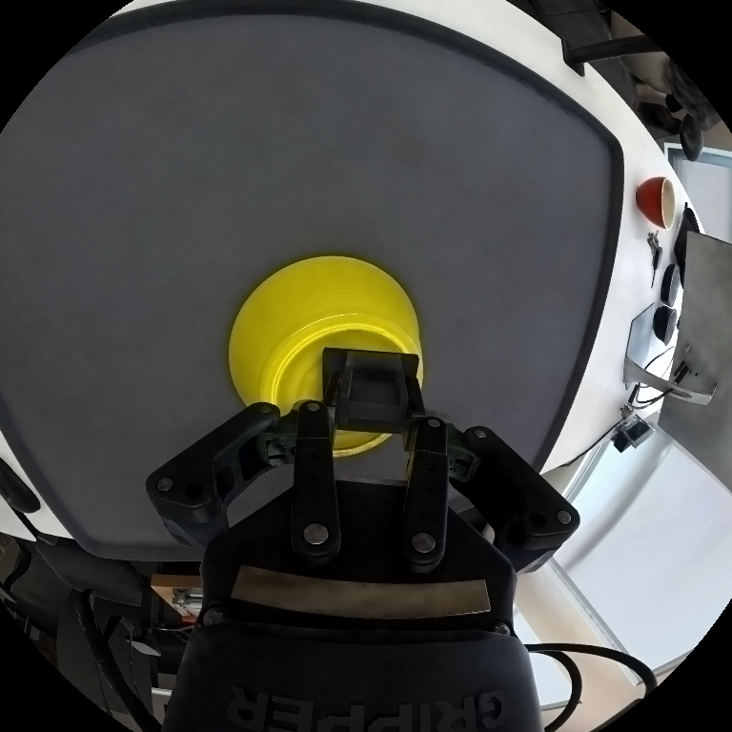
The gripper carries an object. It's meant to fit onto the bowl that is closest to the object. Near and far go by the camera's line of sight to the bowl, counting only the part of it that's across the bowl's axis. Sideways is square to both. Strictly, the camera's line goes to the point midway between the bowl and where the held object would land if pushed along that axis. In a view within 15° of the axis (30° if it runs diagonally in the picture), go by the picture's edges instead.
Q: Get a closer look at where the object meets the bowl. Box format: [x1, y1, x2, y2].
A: [220, 190, 540, 510]
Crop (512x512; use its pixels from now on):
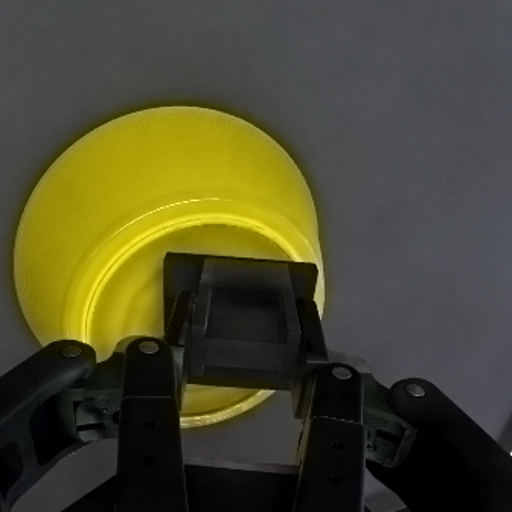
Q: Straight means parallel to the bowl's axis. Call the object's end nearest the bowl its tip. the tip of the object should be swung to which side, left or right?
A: left
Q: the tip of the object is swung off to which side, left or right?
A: right
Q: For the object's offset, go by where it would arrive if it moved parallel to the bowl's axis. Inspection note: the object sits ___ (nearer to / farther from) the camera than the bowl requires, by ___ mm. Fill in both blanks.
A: Nearer to, 4.6 mm
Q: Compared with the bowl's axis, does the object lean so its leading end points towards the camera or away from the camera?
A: Away
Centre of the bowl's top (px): (203, 328)
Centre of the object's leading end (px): (235, 325)
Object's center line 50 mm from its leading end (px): (232, 402)
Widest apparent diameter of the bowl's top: 266 px
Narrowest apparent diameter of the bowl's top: 220 px
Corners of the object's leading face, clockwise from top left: (166, 251), (316, 262), (295, 388), (165, 378)
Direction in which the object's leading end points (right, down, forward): [0.02, -0.42, 0.91]
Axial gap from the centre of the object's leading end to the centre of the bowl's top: 15.7 mm
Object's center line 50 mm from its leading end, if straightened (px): (283, 401)
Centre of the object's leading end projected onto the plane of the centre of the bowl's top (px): (224, 307)
